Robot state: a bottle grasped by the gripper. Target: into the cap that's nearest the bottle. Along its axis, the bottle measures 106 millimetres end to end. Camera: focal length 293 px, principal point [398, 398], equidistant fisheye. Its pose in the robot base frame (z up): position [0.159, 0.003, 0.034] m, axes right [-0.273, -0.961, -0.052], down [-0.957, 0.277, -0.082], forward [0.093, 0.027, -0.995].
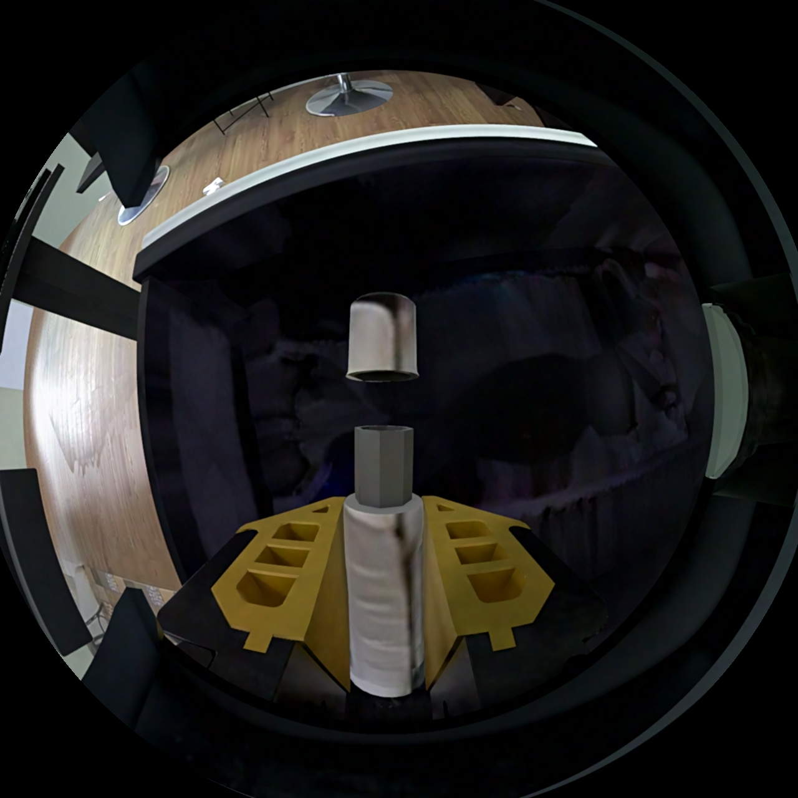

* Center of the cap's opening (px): [382, 376]
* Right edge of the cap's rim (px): [411, 376]
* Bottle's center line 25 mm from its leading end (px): [384, 508]
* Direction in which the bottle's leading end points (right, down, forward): [0.01, -1.00, 0.01]
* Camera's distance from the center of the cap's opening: 9.5 cm
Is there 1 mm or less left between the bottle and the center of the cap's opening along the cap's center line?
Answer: No
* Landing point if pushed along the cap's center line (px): [383, 372]
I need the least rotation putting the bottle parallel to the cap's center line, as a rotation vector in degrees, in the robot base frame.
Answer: [1, 4, 1]
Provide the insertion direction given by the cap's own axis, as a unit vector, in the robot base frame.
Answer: [0.96, -0.27, 0.00]
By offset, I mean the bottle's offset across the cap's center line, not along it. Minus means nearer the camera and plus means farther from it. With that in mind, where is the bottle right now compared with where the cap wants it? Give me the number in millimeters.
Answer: -7 mm
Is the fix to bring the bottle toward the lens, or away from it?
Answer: Away from the lens, 7 mm.
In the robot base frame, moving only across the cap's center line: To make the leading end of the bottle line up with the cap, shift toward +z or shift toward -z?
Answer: -z
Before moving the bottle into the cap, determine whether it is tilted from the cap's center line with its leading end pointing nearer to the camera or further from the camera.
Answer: Nearer
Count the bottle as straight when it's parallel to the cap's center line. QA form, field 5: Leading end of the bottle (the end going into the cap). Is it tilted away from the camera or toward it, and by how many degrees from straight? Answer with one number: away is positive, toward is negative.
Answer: -4°
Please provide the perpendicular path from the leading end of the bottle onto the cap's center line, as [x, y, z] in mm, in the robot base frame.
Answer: [0.3, 1.0, -7.0]
